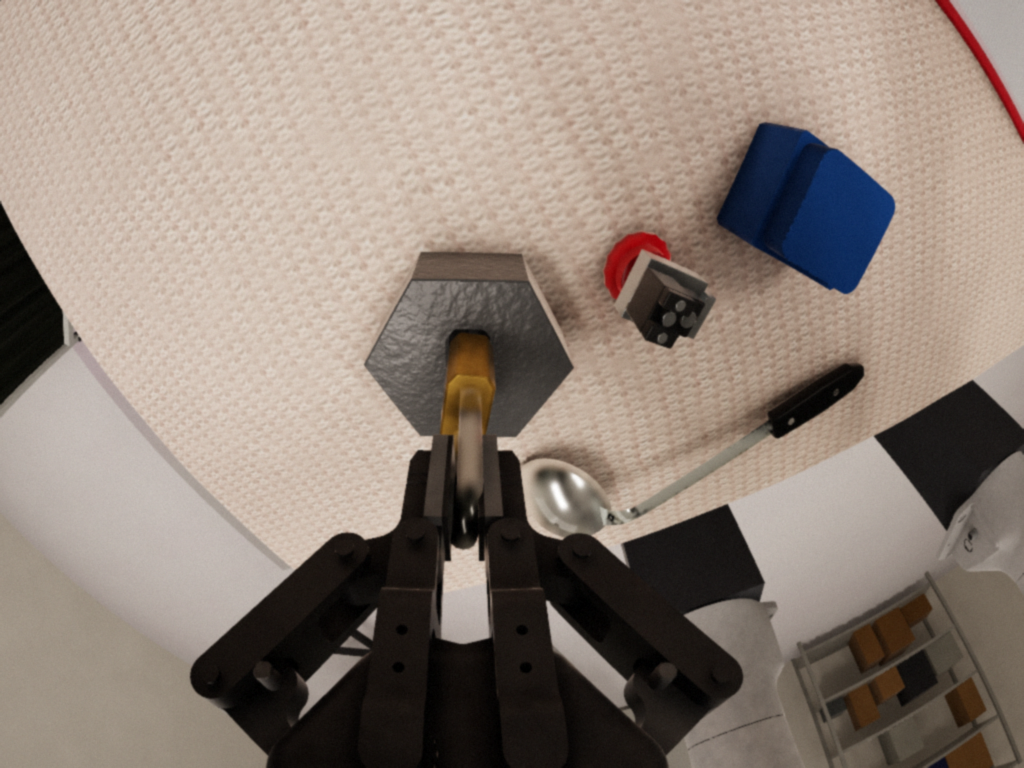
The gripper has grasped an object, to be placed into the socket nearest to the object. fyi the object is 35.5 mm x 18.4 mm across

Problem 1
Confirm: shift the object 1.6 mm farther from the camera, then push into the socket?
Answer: Not yet. Twist the object 8° counterclockwise, as seen from its rear end. Then make that move, and guide it straight in.

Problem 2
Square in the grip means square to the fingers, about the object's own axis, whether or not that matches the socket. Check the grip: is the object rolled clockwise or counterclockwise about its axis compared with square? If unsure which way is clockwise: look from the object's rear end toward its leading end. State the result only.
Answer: clockwise

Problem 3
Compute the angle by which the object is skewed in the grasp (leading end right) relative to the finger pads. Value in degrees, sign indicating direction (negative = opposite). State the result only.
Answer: 0

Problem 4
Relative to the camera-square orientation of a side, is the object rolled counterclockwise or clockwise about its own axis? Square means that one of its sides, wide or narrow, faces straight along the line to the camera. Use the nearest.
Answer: clockwise

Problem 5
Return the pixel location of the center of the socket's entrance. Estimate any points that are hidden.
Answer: x=468, y=366

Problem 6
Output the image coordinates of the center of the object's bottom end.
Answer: x=467, y=368

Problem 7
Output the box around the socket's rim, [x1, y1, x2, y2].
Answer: [445, 329, 492, 401]

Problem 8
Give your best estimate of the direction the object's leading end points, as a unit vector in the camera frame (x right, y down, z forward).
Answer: [-0.07, -0.57, 0.82]

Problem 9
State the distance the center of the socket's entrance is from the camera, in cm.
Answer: 20.8 cm

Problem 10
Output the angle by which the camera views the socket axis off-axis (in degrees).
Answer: 32°

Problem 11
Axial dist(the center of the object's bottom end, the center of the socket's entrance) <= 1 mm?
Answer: no

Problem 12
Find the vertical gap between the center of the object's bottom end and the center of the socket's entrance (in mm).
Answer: 3.7 mm

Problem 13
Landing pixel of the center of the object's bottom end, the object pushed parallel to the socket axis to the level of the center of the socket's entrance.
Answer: x=467, y=363
